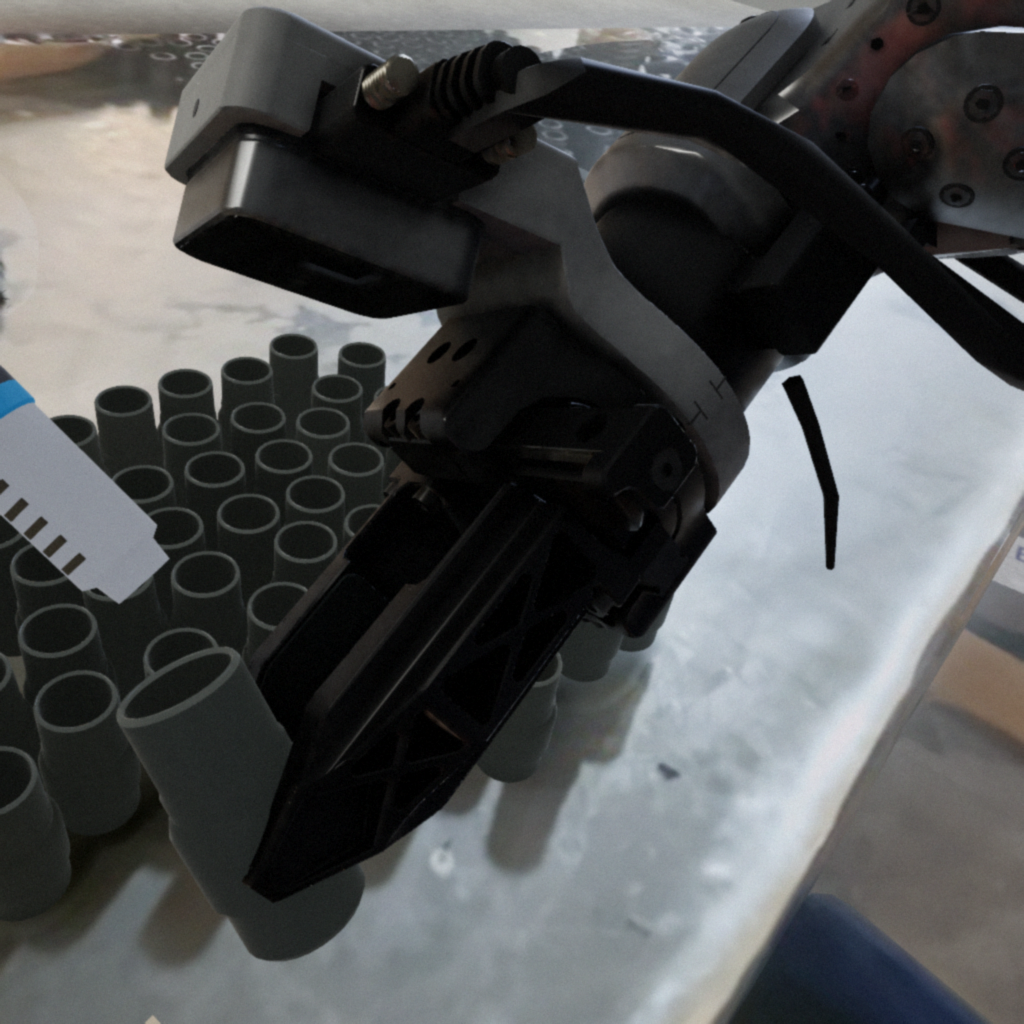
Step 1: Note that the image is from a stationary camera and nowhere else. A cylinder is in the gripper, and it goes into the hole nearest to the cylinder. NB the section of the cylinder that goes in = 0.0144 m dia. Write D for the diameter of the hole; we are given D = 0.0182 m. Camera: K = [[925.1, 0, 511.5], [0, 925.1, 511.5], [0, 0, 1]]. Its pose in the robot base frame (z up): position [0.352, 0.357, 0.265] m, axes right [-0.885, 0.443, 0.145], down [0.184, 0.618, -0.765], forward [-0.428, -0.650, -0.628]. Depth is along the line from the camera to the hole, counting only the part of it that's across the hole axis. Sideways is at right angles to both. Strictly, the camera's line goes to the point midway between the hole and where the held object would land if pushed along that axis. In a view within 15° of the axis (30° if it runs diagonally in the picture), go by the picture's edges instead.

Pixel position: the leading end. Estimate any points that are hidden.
[144, 580]
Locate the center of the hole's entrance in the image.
[177, 682]
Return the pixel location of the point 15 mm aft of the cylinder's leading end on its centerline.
[70, 510]
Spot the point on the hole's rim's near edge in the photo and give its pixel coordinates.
[186, 700]
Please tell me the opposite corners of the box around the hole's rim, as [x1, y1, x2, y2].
[122, 648, 230, 718]
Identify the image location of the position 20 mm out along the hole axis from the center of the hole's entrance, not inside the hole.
[115, 577]
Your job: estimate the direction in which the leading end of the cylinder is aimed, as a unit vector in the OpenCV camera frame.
[0.65, 0.73, 0.23]
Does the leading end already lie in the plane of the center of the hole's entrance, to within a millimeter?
No
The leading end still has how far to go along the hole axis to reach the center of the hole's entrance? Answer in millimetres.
18 mm
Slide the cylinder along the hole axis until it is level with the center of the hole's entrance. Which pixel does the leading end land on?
[199, 676]
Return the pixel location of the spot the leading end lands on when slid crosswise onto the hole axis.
[121, 587]
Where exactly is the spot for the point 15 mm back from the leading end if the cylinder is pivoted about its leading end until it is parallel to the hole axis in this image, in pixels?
[94, 495]
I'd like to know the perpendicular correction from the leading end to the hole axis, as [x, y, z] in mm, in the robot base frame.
[3.3, -2.0, -2.3]
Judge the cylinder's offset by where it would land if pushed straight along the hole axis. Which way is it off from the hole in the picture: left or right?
Right
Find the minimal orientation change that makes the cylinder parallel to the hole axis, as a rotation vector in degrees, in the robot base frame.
[-11, -15, -5]
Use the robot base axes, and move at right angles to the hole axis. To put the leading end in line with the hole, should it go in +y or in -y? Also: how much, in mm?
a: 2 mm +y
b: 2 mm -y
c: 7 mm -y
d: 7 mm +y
b
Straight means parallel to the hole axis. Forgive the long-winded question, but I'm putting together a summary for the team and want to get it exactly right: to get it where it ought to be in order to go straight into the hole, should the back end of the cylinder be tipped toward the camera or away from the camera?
Toward
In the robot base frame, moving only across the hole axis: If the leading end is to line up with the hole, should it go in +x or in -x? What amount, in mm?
3 mm +x
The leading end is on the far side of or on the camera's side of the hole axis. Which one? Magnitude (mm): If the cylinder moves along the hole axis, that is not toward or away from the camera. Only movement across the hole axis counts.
3 mm to the camera's side
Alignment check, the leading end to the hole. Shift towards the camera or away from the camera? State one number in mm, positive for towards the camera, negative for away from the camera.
-3
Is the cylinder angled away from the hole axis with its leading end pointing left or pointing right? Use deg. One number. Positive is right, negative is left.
15.1
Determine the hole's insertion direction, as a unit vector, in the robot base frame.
[-0.30, 0.48, -0.82]
